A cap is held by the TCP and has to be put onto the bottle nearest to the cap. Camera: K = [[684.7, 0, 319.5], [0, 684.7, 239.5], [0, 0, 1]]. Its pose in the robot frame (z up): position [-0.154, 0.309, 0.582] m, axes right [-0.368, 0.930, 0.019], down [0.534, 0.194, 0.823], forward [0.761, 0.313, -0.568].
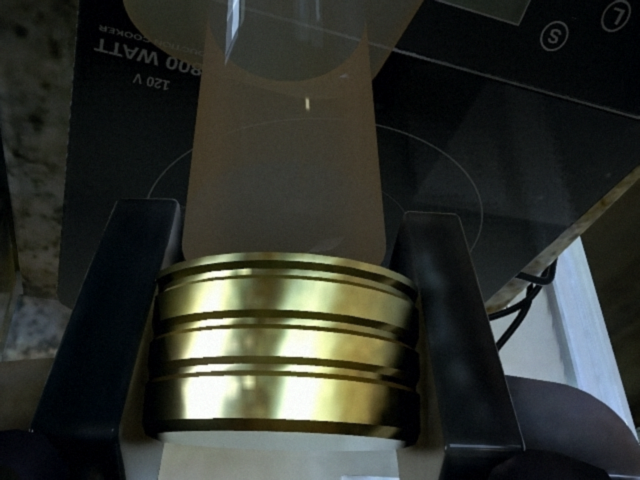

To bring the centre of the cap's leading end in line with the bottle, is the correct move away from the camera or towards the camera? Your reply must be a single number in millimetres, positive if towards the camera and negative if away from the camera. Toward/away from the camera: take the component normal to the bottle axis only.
0
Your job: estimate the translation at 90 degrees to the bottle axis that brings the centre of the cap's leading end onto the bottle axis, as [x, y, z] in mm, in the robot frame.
[0.6, -0.1, 0.0]
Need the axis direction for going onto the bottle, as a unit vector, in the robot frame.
[0.00, 0.00, -1.00]
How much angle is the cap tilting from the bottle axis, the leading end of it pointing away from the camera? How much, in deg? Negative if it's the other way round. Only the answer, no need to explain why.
-14.4
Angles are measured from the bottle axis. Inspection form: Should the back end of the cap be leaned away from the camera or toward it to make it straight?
The back end should be leaned 14.4° toward the camera.
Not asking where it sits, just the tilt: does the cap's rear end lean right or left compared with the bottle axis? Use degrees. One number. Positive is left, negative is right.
1.9
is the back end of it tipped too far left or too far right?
left
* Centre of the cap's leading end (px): (286, 294)
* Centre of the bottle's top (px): (284, 251)
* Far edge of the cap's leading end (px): (286, 324)
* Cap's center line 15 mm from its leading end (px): (280, 427)
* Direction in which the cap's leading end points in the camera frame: [0.03, -0.94, 0.35]
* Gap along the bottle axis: 6 mm
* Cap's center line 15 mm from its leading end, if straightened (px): (285, 419)
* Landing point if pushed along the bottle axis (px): (287, 249)
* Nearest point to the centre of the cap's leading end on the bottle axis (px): (283, 296)
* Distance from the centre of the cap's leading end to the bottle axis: 1 mm
